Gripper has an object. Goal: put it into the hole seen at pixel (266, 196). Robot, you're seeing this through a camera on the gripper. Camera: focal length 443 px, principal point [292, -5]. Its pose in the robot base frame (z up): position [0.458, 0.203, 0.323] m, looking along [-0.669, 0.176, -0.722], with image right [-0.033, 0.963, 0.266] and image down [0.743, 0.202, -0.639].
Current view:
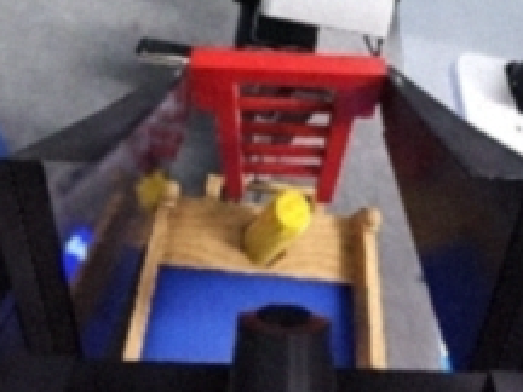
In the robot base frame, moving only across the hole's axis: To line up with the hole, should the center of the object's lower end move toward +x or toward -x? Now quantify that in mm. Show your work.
Move to the right ≈ -0.3 mm, along [-0.03, 1.00, 0.00]
Move toward the bottom of the picture ≈ -8.3 mm, along [1.00, 0.03, 0.00]
x: -0.3 × -0.03 + -8.3 × 1.0 = -8.3 mm
So: 8.3 mm -x

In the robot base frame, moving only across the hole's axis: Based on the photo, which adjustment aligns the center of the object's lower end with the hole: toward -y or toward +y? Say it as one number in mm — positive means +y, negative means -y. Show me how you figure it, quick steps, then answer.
Move to the right ≈ -0.3 mm, along [-0.03, 1.00, 0.00]
Move toward the bottom of the picture ≈ -8.3 mm, along [1.00, 0.03, 0.00]
y: -0.3 × 1.0 + -8.3 × 0.03 = -0.5 mm
So: -0.5

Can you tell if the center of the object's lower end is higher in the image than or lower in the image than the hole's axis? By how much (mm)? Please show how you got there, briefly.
Bottom at [279, 197], hole at [266, 196]
Gap along the axis ≈ 26.3 mm
Pushed straight in, it lands at [266, 213]
Its miss has a component of 17.4 px toward the bottom of the picture
Scale that way ≈ 2.11 px/mm
Offset = 17.4 / 2.11 = 8.2 mm
So: 8.2 mm lower

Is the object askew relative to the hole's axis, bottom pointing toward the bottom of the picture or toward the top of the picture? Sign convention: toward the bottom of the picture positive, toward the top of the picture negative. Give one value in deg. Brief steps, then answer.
Bottom at [279, 197]
50 mm back along its center line: [282, 144]
If it were straight, that would be at [312, 155]
The difference has a component of 10.0 px toward the top of the picture
At about 2.62 px/mm, that's 10.0 / 2.62 = 3.8 mm
Its upper end leans asin(3.8 / 50) = 4° that way, so its bottom points toward the bottom of the picture
So: 4

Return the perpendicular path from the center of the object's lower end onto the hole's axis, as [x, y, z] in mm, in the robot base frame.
[-8.2, -0.6, 0.0]

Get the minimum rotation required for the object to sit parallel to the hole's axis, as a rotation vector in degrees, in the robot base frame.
[-13, 4, 0]

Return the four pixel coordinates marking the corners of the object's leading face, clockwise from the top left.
[231, 189], [327, 194], [327, 204], [230, 200]

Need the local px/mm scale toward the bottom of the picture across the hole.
2.1

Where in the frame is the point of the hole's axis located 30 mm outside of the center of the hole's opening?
[281, 175]

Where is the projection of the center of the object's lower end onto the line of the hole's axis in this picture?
[279, 178]
